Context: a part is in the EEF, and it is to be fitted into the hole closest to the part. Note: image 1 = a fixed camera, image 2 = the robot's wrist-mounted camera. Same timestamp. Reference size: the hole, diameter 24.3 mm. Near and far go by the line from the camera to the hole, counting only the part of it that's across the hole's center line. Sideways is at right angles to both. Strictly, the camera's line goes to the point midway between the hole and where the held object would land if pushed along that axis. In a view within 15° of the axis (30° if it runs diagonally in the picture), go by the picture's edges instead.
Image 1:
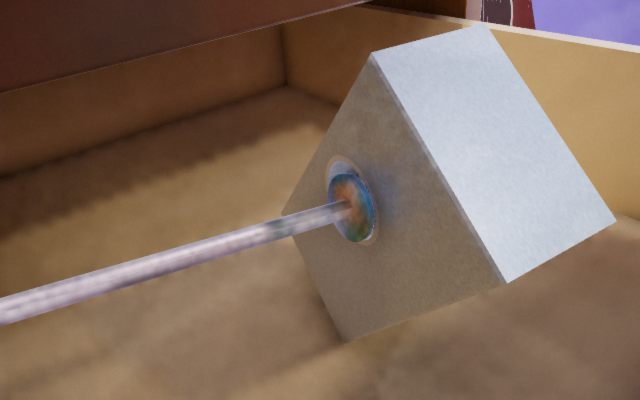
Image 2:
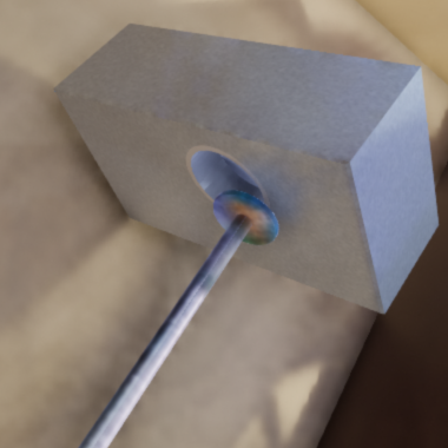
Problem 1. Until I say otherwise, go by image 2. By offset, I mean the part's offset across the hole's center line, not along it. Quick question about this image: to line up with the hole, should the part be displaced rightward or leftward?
It should be displaced leftward.

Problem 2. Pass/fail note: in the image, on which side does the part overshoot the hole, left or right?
Right

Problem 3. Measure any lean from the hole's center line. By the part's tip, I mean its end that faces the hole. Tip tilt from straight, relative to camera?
8° away from the camera.

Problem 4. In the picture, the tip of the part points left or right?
left
